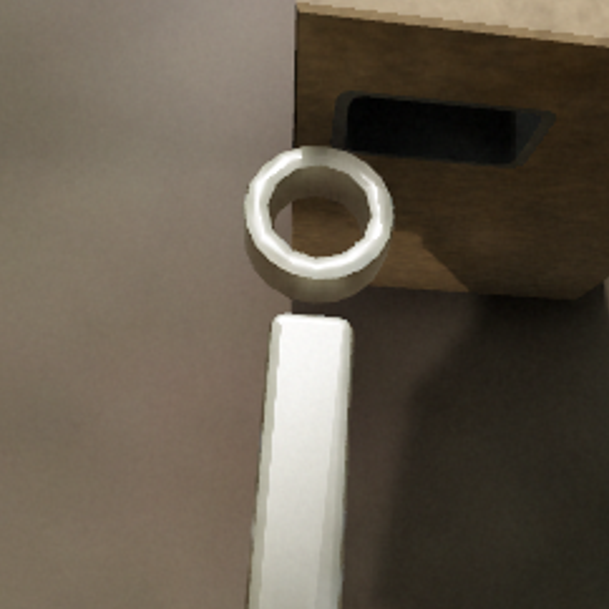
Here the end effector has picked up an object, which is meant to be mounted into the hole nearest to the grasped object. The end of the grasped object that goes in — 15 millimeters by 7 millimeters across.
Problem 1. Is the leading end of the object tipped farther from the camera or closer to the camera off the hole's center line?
Farther

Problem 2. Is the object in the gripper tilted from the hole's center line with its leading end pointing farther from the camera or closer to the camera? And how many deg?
Farther, 6°

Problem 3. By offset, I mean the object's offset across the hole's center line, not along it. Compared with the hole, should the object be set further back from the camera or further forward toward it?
Further back

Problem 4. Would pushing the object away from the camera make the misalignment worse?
No

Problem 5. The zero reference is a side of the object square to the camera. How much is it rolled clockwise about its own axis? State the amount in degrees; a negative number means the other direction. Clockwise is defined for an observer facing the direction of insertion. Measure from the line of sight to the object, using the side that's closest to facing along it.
+1

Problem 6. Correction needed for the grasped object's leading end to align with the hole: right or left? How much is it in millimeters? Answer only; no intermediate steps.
Right, 12.2 mm

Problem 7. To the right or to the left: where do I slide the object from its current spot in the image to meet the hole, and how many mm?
To the right, 12.2 mm

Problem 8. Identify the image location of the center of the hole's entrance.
[438, 133]

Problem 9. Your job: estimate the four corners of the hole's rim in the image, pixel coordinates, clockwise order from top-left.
[350, 94], [546, 114], [511, 165], [341, 149]

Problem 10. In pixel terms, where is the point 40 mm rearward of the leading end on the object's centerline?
[295, 561]

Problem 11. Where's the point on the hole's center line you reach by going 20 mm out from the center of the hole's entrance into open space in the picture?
[433, 308]

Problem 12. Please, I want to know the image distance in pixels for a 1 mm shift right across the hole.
9.0

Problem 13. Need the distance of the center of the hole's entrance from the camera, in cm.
8.7 cm

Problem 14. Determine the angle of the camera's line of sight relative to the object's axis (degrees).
59°

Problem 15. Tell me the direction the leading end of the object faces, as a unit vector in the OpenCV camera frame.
[0.03, -0.95, 0.32]

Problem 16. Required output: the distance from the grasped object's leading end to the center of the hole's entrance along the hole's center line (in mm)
5.6 mm

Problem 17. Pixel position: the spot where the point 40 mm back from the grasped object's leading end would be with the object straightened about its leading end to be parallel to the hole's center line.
[299, 560]

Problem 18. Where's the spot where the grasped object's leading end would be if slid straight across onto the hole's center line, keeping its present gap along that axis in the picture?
[436, 180]

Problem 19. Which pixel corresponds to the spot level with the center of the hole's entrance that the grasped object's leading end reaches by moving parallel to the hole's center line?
[325, 111]

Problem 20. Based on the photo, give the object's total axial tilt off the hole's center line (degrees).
6°
